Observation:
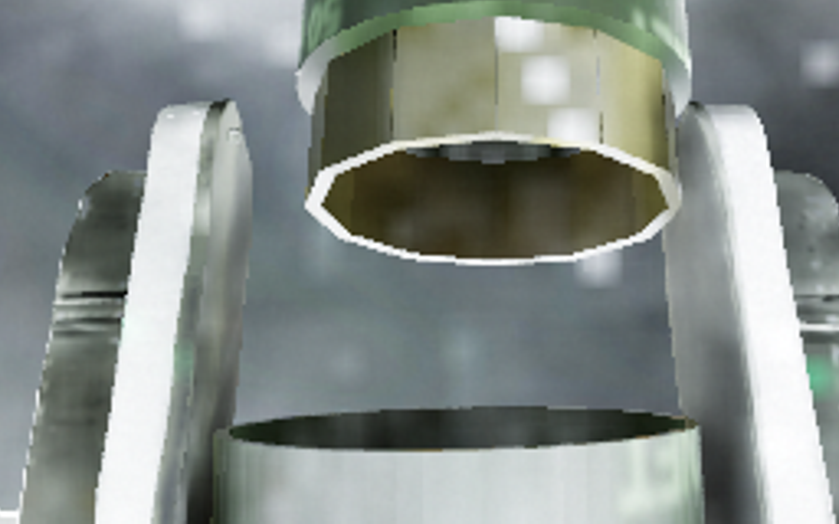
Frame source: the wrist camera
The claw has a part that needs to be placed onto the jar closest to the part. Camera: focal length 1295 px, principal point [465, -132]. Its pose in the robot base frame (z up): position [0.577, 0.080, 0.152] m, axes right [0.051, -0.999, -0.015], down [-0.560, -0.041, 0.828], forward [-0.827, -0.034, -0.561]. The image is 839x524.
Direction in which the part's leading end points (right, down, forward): [-0.02, -0.95, 0.32]
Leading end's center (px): [457, 425]
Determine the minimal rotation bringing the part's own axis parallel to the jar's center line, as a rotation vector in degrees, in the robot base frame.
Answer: [-3, 15, 0]
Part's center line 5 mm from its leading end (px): [458, 491]
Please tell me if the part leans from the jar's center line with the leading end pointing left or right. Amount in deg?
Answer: Left, 1.8 deg
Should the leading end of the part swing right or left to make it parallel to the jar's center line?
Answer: Right
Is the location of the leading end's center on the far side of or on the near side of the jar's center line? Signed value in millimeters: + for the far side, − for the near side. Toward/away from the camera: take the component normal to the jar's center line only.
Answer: -6.2
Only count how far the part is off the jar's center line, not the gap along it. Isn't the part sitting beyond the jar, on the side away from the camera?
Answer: No
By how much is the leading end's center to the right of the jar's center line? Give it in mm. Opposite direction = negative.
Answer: -3.2
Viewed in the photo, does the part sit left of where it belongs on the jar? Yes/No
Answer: Yes
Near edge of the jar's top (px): [497, 134]
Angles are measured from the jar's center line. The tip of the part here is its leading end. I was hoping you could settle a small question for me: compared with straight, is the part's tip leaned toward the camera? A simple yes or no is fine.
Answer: Yes
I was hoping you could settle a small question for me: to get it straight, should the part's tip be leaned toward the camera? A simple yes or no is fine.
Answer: No
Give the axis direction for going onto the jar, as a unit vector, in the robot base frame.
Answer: [0.00, 0.00, -1.00]
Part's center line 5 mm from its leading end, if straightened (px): [455, 491]
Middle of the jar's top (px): [494, 208]
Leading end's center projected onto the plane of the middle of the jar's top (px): [461, 184]
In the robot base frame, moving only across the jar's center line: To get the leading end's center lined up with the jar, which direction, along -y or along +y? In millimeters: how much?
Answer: -y, 3.5 mm
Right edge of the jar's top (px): [684, 210]
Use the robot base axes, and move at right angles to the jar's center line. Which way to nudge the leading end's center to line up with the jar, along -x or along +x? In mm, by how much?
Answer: -x, 6.0 mm
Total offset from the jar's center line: 6.9 mm
